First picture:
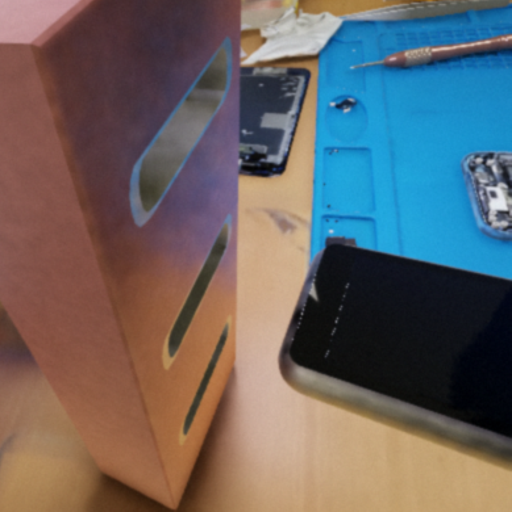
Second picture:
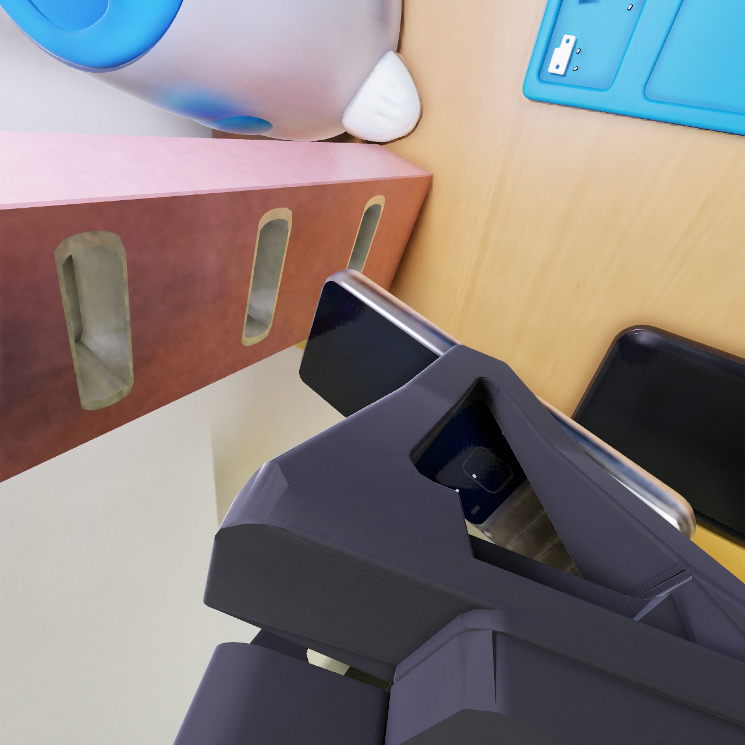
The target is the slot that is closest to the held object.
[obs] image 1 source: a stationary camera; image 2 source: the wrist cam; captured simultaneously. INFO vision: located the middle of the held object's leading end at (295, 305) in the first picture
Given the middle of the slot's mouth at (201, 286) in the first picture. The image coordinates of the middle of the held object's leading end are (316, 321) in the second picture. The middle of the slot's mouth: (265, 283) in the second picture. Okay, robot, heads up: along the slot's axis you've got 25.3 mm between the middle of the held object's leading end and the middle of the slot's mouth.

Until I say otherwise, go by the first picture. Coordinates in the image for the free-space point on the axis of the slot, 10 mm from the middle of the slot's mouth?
(235, 296)

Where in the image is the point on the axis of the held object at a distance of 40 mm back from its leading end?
(487, 360)

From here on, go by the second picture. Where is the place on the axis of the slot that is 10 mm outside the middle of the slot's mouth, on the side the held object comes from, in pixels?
(286, 298)

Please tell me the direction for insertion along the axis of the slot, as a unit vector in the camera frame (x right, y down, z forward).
[-0.76, -0.57, 0.30]

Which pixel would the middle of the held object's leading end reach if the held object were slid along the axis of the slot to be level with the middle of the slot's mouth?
(262, 281)

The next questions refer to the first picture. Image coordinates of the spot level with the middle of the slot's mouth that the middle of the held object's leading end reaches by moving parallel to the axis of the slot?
(202, 280)

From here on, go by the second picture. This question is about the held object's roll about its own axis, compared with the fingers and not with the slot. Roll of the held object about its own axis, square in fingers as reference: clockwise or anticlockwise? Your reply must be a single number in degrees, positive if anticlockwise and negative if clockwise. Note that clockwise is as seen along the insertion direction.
0

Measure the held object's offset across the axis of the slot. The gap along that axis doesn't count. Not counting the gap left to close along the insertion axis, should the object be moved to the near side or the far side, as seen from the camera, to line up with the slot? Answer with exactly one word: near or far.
far

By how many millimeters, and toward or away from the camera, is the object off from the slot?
1.9 mm toward the camera.

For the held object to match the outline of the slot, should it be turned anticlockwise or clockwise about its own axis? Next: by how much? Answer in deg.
0°

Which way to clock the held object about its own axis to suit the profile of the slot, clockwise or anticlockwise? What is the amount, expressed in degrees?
0°

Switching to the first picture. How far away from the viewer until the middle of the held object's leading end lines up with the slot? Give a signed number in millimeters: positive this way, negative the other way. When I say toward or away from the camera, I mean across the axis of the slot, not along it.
0.7

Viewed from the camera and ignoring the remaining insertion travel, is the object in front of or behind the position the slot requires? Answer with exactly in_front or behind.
in_front
